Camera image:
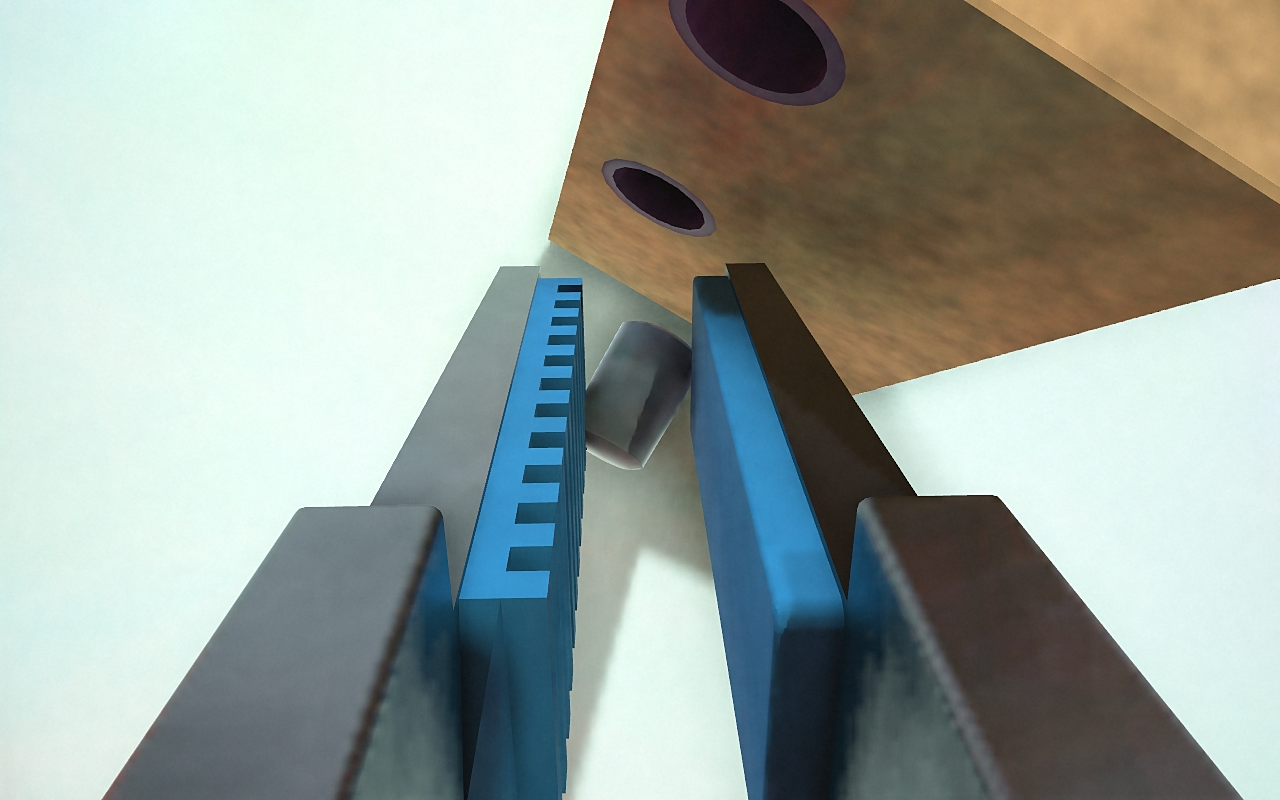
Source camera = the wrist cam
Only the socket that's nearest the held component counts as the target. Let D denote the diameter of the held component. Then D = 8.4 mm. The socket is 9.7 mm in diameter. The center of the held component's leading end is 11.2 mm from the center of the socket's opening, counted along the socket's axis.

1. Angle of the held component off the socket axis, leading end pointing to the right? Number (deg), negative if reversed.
0
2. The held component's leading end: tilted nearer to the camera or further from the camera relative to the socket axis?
further
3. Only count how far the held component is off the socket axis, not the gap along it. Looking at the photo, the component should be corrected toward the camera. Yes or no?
Yes
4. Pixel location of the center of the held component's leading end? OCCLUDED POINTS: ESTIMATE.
[663, 340]
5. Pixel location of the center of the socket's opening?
[658, 199]
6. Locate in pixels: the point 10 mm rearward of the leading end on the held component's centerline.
[614, 431]
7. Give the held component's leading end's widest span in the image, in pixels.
89 px
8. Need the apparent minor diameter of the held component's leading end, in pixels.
27 px
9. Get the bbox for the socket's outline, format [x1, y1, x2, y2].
[613, 167, 704, 229]
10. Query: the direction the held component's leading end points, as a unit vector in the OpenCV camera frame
[0.46, -0.85, 0.24]
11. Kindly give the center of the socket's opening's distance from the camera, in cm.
9.1 cm
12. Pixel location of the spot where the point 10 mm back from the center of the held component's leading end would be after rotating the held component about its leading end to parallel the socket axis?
[612, 432]
